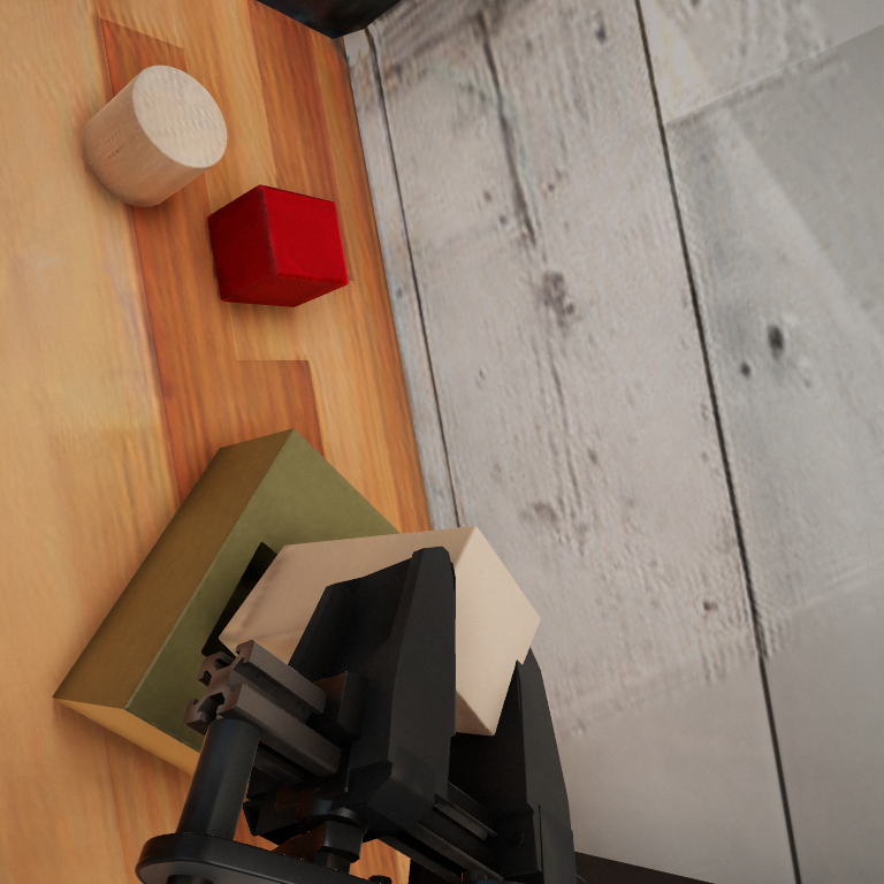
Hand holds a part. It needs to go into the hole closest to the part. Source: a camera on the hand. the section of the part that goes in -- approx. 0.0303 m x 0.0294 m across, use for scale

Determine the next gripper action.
Twist the part 9° anticlockwise, as seen from its back end. Then push it straight in.
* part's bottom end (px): [287, 627]
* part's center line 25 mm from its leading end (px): [354, 627]
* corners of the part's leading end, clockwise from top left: [283, 544], [349, 620], [291, 713], [214, 636]
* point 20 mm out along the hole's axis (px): [326, 627]
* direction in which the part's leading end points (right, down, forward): [-0.76, 0.16, 0.63]
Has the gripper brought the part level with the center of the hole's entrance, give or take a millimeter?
no
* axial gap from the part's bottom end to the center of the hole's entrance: 4.6 mm
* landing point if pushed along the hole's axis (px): [276, 627]
